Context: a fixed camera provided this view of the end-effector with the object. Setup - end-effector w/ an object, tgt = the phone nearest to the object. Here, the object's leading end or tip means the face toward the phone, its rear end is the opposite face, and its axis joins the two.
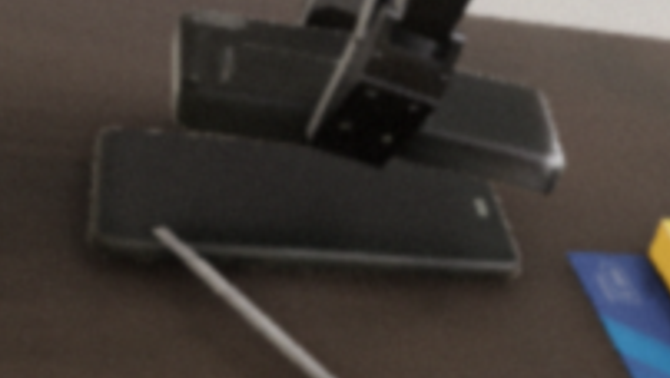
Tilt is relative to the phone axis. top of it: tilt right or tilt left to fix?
left
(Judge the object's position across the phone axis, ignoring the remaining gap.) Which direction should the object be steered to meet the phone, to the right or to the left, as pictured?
It should be steered to the left.
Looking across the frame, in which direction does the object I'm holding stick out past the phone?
To the right.
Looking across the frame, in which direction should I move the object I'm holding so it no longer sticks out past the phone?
To the left.
